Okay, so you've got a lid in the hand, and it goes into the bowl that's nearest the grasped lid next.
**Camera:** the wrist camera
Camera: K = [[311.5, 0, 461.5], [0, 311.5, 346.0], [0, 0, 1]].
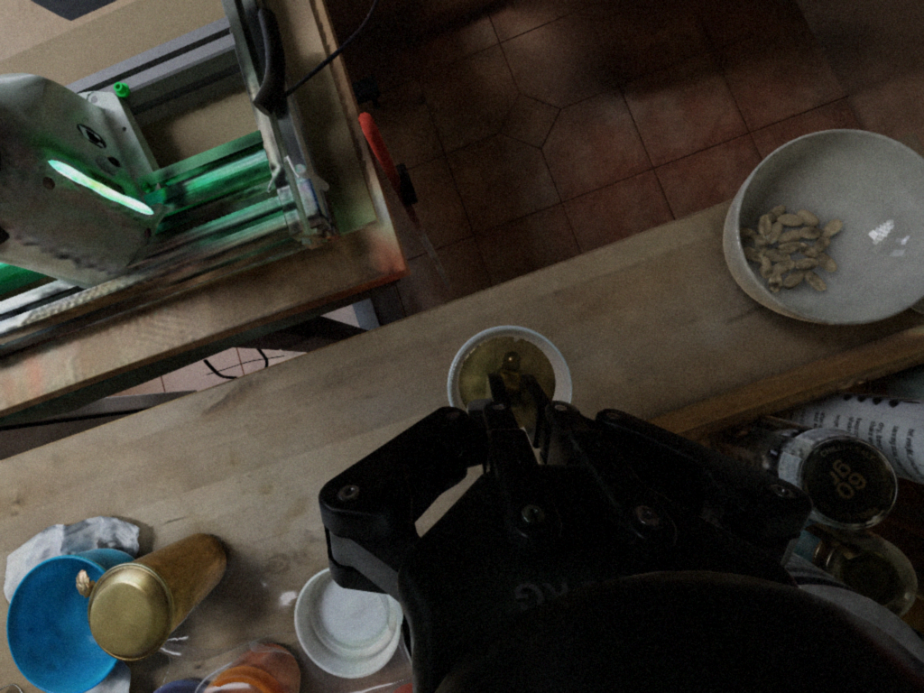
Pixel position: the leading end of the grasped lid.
(506, 383)
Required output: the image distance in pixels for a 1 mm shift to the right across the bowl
1.4
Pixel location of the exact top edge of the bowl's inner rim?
(509, 329)
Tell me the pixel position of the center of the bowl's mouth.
(510, 388)
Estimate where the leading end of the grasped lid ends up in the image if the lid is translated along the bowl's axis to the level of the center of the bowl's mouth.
(504, 381)
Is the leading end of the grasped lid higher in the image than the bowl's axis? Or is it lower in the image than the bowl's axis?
higher
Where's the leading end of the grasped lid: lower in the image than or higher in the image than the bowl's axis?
higher
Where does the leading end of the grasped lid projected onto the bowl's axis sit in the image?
(512, 392)
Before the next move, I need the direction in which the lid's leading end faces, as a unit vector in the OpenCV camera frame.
[0.08, -0.15, 0.99]
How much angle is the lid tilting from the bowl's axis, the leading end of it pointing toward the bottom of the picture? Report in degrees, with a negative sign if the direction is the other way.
-12.1
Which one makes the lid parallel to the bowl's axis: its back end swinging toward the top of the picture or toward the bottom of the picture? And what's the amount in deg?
up, 12.1°
